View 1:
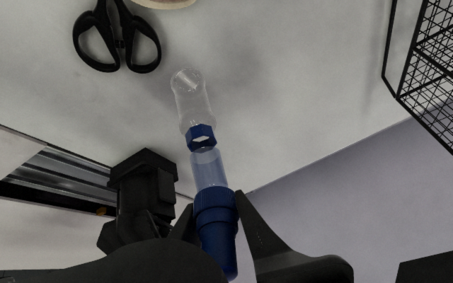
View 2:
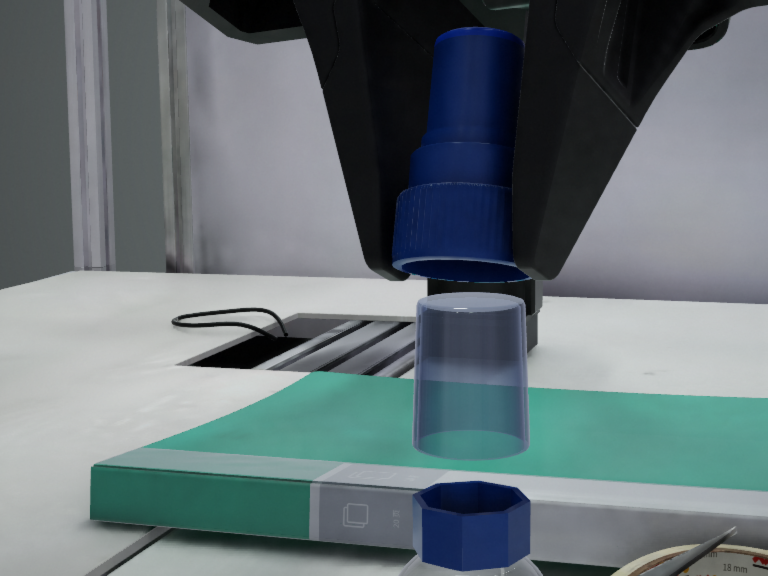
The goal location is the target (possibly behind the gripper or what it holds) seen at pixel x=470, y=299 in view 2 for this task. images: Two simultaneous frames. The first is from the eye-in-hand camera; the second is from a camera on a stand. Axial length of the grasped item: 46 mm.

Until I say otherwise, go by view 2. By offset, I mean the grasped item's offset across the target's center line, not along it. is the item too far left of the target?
yes
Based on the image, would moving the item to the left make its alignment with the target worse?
Yes
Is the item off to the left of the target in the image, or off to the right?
It's off to the left.
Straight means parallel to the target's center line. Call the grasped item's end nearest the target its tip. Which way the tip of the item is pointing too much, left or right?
It points too much to the left.
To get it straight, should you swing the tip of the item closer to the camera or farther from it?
farther
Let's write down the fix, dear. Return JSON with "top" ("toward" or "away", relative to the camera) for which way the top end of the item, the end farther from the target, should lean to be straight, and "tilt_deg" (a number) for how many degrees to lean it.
{"top": "toward", "tilt_deg": 17}
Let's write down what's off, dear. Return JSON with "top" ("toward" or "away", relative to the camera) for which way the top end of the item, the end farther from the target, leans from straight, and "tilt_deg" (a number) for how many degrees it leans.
{"top": "away", "tilt_deg": 17}
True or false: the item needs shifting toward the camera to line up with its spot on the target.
False
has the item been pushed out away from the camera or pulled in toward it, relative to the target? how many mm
pulled in toward the camera, 1.4 mm
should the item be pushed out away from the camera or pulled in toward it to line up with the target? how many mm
pushed out away from the camera, 1.4 mm
